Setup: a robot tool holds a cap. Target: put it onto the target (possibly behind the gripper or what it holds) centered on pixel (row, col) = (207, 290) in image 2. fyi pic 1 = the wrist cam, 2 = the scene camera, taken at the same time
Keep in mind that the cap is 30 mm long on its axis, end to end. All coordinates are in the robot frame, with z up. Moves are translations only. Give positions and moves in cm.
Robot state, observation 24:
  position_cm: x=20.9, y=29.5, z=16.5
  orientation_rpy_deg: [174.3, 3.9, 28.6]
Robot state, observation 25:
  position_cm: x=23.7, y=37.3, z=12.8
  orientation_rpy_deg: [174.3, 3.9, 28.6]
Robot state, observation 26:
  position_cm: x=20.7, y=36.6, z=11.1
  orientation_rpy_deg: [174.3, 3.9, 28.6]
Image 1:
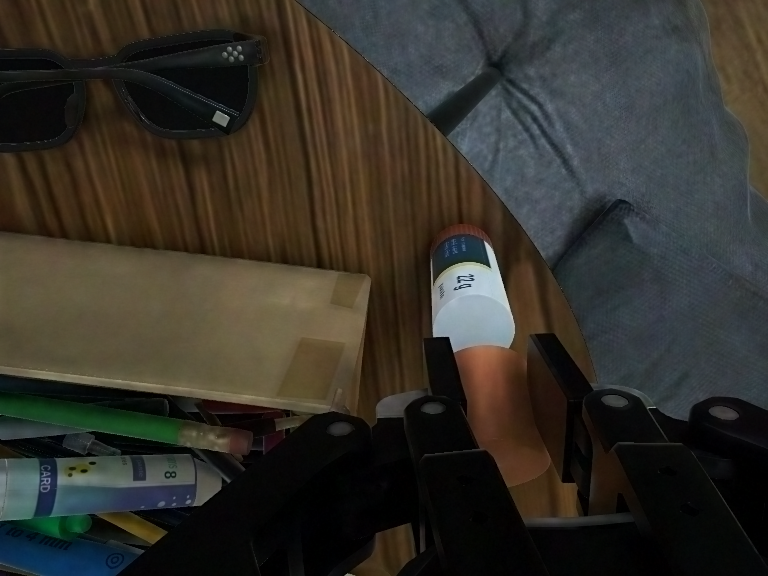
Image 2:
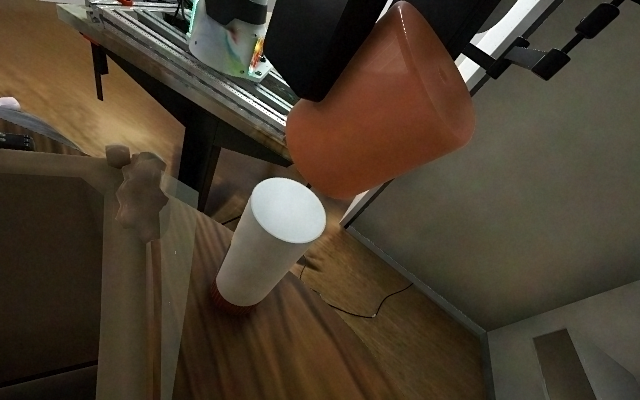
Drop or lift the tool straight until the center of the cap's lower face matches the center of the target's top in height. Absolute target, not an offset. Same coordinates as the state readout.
x=20.7, y=36.6, z=8.4

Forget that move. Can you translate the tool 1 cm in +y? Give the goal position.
x=20.7, y=37.6, z=11.1
